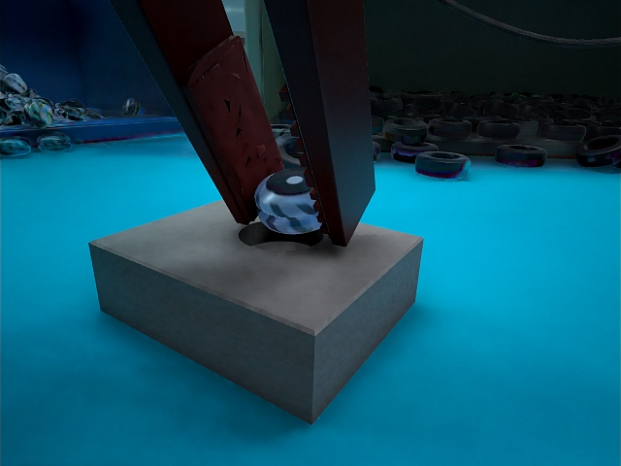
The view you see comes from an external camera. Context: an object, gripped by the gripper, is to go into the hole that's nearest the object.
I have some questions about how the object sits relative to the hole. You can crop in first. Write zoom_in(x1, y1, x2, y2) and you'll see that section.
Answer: zoom_in(200, 120, 390, 310)
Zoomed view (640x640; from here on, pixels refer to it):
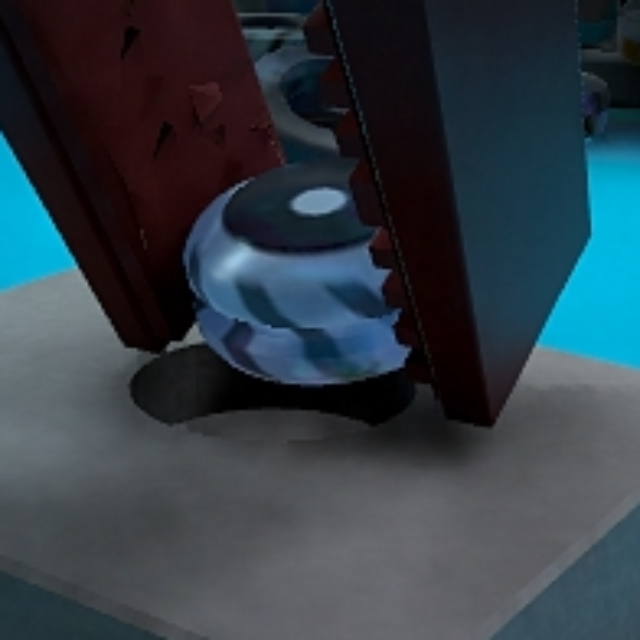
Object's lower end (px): (336, 328)
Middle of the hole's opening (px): (273, 383)
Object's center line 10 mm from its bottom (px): (321, 223)
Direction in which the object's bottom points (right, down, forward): [0.10, 0.82, 0.57]
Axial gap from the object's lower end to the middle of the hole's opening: 4 mm
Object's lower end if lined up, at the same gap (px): (273, 334)
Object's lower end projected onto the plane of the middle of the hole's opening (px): (335, 377)
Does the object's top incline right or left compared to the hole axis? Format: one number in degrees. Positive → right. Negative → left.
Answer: -8
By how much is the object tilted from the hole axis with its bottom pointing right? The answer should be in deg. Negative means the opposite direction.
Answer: 8
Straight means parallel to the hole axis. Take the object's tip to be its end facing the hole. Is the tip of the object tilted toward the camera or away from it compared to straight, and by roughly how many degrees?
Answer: Away from the camera, 13°
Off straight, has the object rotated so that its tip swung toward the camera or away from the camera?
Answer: Away from the camera
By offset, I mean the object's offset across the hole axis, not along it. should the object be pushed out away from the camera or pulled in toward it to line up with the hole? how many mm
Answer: pulled in toward the camera, 2 mm
